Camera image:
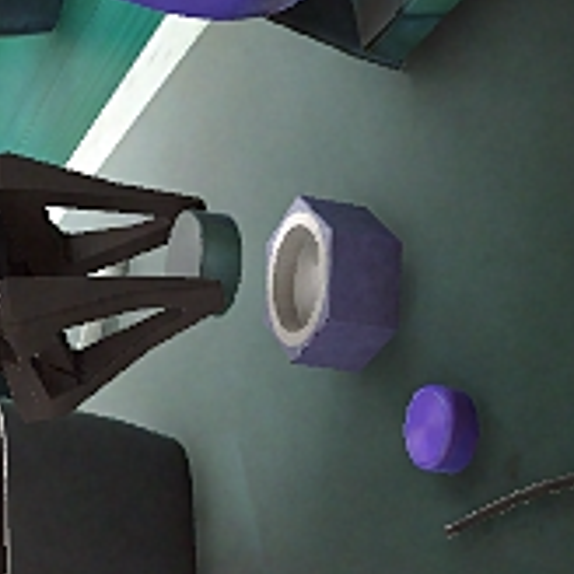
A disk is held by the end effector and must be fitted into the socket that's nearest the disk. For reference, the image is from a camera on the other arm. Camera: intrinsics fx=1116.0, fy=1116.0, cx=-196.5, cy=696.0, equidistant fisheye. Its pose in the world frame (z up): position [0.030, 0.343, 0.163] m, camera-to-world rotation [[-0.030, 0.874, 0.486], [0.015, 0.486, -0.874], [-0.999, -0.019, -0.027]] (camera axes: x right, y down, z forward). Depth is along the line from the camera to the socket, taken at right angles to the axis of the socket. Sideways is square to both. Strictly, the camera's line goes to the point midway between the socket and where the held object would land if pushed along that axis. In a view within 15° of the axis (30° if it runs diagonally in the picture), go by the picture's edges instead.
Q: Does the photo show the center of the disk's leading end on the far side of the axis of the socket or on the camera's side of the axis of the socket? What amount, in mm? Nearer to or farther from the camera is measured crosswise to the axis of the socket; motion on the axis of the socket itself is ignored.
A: Can't tell exactly from this view: probably between 10 mm to the far side and 23 mm to the far side. A closer look or another angle would help.

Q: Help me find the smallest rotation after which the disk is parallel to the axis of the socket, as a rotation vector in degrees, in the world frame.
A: [1, 0, 0]

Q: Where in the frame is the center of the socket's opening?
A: [295, 278]

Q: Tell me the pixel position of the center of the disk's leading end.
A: [221, 265]

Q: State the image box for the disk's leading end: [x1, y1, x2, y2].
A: [202, 214, 242, 316]

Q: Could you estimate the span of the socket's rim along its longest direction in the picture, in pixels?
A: 109 px

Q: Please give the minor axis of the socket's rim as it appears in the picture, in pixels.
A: 47 px

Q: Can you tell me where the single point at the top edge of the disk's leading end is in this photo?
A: [225, 214]

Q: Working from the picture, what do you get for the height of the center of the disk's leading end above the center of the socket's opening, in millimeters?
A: 21 mm

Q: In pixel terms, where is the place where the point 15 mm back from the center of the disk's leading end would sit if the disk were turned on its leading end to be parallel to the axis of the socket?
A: [183, 260]
